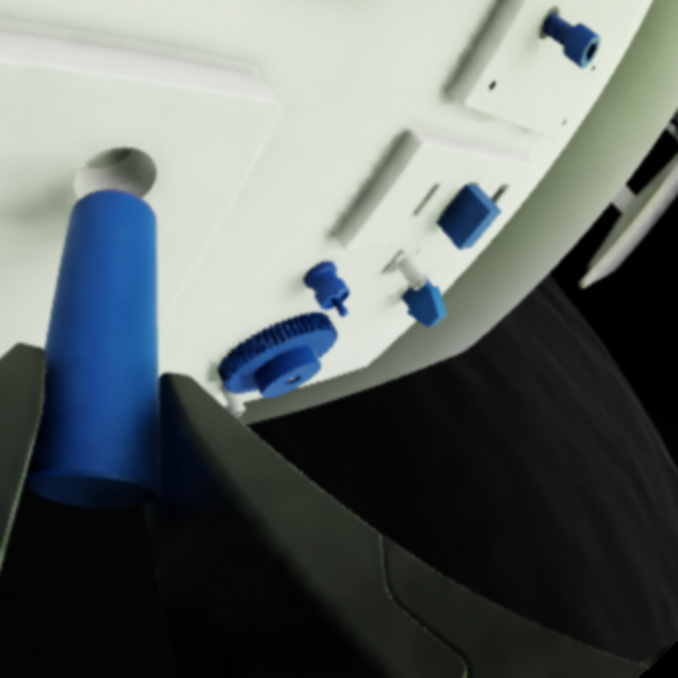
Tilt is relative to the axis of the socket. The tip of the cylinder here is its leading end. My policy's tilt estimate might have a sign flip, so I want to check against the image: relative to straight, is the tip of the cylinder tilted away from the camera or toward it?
The tip is tilted away from the camera.

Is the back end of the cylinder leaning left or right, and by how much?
Left, 16°

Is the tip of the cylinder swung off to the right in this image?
Yes.

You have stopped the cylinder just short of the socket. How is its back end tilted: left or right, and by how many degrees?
Left, 16°

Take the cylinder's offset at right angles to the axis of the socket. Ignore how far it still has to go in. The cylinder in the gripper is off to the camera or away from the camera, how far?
To the camera, 1.3 mm.

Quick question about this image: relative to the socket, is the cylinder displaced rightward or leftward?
It's displaced leftward.

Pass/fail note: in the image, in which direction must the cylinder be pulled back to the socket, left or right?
Right
